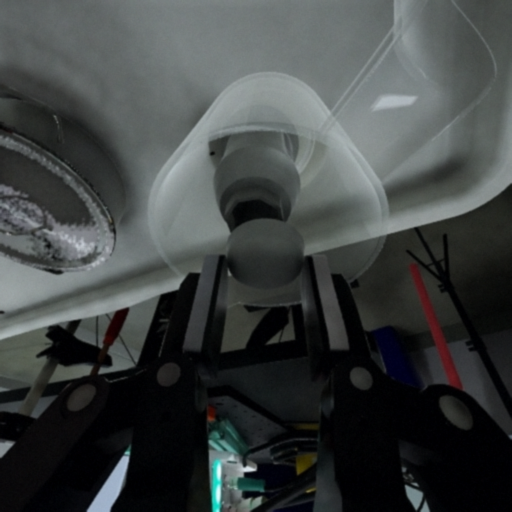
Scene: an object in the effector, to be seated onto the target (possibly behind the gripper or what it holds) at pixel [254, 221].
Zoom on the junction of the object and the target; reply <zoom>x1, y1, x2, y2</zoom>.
<zoom>220, 150, 380, 310</zoom>
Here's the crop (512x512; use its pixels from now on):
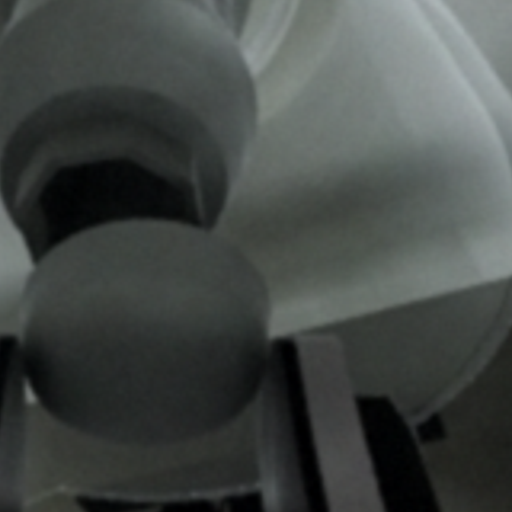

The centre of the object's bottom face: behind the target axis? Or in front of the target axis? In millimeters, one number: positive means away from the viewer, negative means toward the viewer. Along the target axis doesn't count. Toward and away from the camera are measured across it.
5

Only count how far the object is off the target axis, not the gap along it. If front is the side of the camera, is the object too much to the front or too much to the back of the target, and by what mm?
Too much to the back, 5 mm.

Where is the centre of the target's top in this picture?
[110, 227]

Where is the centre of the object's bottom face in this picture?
[144, 319]

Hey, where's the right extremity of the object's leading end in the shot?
[269, 324]

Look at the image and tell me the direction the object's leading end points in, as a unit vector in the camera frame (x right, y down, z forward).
[0.03, -0.71, 0.71]

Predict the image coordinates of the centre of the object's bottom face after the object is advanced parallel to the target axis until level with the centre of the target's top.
[145, 260]
